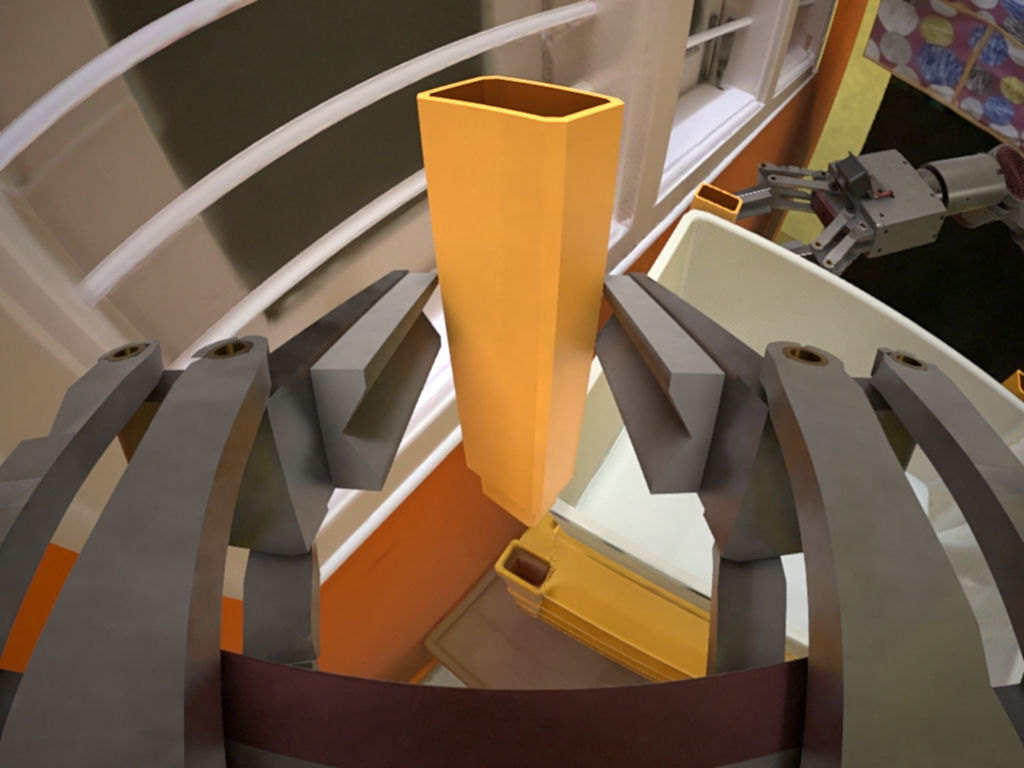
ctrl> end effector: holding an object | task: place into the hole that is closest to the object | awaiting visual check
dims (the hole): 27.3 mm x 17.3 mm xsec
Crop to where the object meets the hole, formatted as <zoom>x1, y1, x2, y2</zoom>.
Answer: <zoom>350, 320, 760, 730</zoom>
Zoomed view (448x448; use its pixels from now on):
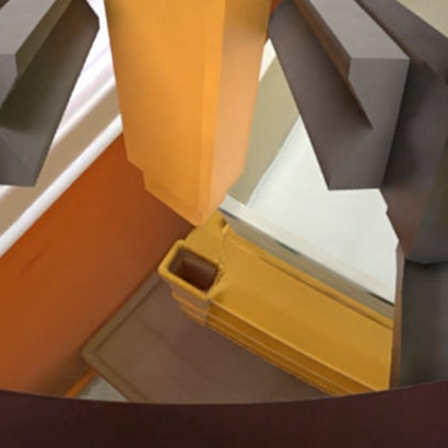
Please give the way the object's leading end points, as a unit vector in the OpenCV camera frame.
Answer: [0.01, 0.67, 0.75]
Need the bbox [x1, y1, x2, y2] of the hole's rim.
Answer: [165, 247, 218, 293]
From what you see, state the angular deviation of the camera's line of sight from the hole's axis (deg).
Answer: 8
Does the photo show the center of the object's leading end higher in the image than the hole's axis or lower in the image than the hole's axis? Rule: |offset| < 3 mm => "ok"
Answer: Higher
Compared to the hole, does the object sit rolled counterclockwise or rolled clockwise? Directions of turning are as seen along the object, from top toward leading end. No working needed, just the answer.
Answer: Clockwise
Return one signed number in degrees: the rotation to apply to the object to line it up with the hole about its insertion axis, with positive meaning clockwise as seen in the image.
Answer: -7
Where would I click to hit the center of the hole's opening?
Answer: (191, 269)
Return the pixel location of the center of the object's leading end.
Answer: (184, 191)
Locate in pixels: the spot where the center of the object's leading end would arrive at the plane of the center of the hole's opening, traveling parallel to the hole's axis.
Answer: (191, 258)
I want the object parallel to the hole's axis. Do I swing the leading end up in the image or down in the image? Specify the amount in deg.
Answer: 12° up
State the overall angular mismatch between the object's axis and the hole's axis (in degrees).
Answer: 12
